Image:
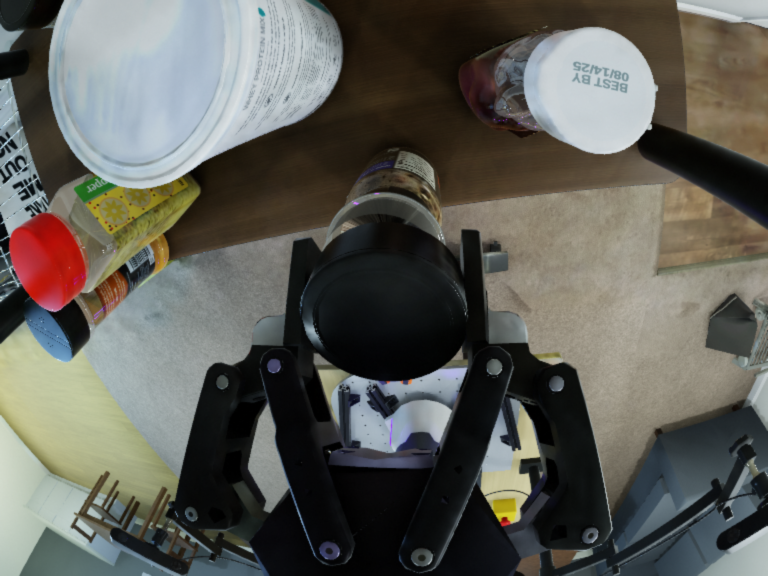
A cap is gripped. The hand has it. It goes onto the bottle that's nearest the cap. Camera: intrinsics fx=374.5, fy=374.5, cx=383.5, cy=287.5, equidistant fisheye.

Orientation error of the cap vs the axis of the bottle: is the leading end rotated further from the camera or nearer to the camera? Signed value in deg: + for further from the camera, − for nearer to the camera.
-4
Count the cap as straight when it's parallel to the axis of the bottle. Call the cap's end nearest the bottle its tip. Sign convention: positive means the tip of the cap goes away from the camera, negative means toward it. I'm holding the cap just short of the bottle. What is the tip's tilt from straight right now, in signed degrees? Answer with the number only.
-4
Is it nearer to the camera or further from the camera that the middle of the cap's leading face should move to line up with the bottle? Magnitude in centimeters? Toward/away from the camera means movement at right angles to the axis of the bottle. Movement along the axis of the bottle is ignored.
0.3 cm further
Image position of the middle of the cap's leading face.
[387, 290]
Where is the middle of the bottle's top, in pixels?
[384, 252]
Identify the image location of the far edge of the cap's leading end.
[376, 343]
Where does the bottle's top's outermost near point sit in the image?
[396, 194]
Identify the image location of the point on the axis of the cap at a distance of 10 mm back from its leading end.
[385, 308]
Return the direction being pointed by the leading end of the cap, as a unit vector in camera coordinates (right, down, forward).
[0.10, -0.58, 0.81]
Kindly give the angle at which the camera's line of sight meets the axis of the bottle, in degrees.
27
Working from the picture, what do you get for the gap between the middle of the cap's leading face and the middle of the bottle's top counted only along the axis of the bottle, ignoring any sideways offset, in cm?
3.4
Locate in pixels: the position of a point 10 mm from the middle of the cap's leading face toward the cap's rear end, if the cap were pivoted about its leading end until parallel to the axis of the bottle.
[384, 306]
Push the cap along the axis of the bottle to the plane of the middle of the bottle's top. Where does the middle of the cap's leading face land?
[395, 247]
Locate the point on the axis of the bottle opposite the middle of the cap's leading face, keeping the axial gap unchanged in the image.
[374, 296]
